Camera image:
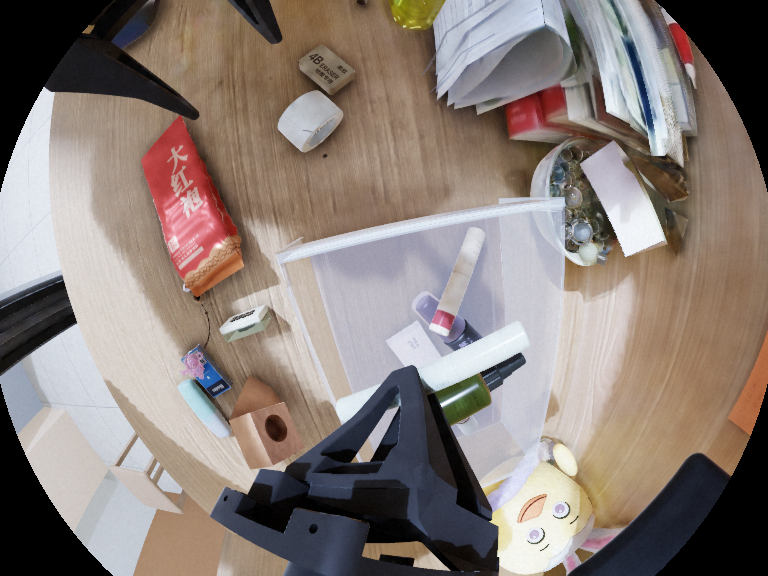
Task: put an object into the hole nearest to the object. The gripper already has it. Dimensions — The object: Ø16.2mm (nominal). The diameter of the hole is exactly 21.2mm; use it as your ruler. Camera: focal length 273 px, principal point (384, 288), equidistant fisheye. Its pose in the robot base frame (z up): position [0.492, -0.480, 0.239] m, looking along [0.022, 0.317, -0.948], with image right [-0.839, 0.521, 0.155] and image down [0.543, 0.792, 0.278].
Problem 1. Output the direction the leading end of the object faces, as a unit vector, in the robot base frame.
[0.95, 0.05, -0.29]
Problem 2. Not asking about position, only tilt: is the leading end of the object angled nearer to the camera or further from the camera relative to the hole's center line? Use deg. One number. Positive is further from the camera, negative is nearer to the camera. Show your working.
Leading end at (344, 411)
50 mm back along its center line: (416, 384)
If it were straight, that would be at (417, 381)
The difference has a component of 1.8 px nearer to the camera
At about 0.56 px/mm, that's 1.8 / 0.56 = 3.2 mm
Its back end leans asin(3.2 / 50) = 4° that way, so its leading end points further from the camera
Answer: 4
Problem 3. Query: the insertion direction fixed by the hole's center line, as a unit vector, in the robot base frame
[0.97, 0.03, -0.23]
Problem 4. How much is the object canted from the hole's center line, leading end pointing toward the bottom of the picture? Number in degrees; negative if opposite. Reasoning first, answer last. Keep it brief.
Leading end at (344, 411)
50 mm back along its center line: (416, 384)
If it were straight, that would be at (417, 381)
The difference has a component of 2.3 px toward the bottom of the picture
At about 1.84 px/mm, that's 2.3 / 1.84 = 1.2 mm
Its back end leans asin(1.2 / 50) = 1° that way, so its leading end points toward the top of the picture
Answer: -1
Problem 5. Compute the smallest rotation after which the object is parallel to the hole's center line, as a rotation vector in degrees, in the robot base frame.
[0, -4, -1]
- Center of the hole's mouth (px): (276, 428)
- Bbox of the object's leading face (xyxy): [335, 398, 353, 423]
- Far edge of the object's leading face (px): (351, 408)
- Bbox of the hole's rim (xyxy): [264, 414, 287, 441]
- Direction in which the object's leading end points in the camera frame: [-0.82, 0.48, 0.31]
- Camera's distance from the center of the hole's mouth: 21.2 cm
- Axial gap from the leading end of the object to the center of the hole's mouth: 62.6 mm
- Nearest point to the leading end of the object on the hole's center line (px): (341, 405)
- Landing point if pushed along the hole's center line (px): (278, 432)
